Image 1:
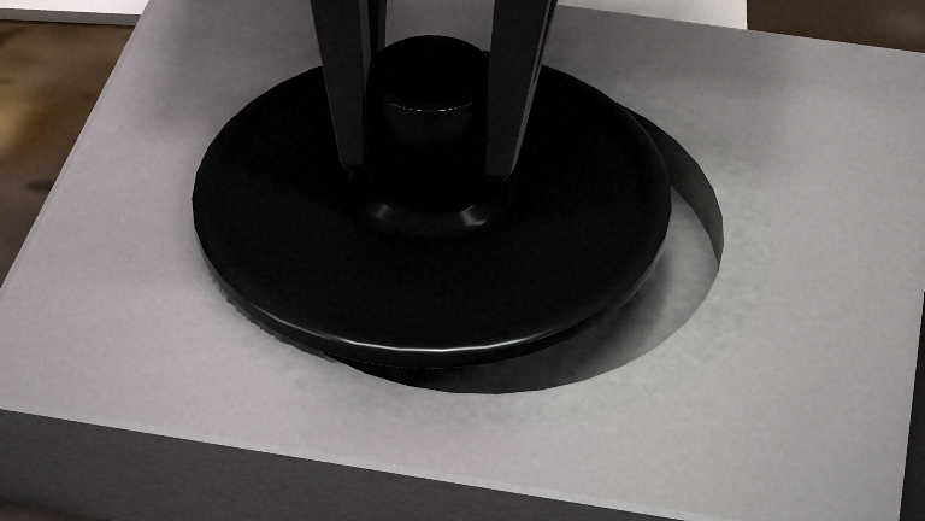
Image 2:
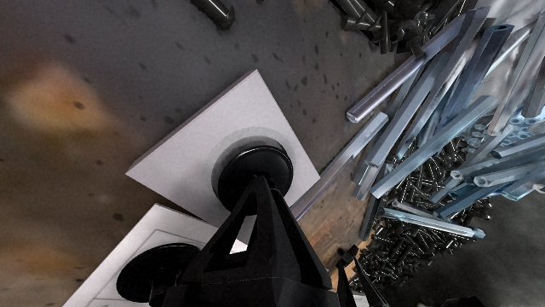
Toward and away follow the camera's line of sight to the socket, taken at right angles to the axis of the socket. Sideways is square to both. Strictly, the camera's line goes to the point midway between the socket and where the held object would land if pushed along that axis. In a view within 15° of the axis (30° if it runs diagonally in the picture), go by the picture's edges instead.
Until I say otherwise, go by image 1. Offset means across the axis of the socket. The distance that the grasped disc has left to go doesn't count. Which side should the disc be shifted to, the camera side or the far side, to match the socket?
The camera side, 3.2 mm.

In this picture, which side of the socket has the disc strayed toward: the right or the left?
It has strayed toward the left.

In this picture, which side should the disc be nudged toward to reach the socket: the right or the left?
It should be nudged toward the right.
